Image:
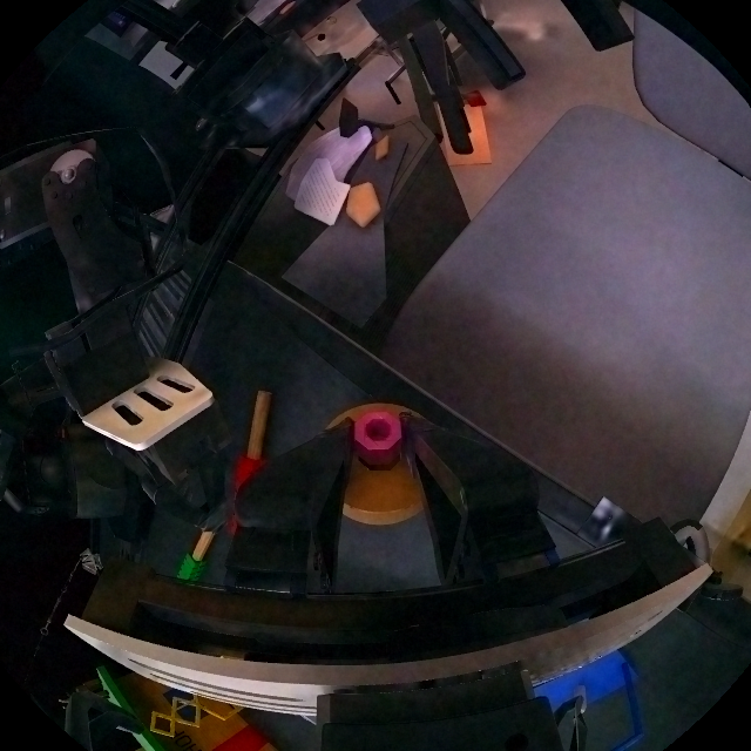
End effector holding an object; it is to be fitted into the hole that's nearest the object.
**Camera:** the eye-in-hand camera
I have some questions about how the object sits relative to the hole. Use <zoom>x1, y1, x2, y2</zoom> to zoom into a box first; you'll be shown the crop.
<zoom>310, 410, 430, 530</zoom>
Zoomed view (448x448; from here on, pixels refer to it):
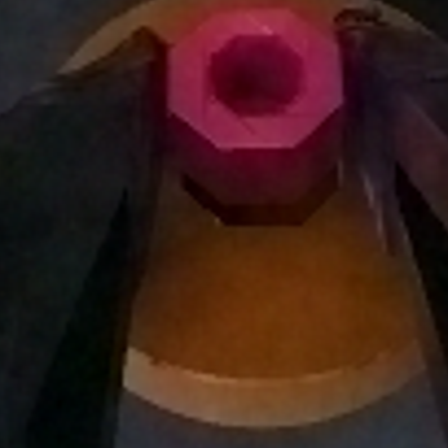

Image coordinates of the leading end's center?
[257, 135]

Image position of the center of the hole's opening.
[261, 158]

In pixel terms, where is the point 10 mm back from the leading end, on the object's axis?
[255, 90]

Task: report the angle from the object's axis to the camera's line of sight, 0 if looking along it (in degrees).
33

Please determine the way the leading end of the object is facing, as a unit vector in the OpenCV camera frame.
[0.02, 0.71, 0.70]

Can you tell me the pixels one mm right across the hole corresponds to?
7.7

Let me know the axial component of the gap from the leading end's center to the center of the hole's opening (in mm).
8.2

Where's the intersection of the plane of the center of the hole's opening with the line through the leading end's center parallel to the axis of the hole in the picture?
[258, 169]

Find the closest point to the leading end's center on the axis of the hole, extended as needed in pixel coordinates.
[260, 123]

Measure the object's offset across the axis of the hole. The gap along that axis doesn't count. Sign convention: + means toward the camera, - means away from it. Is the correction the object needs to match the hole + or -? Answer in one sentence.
The correction is -.

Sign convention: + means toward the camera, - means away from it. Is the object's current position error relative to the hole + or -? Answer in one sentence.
The error is +.
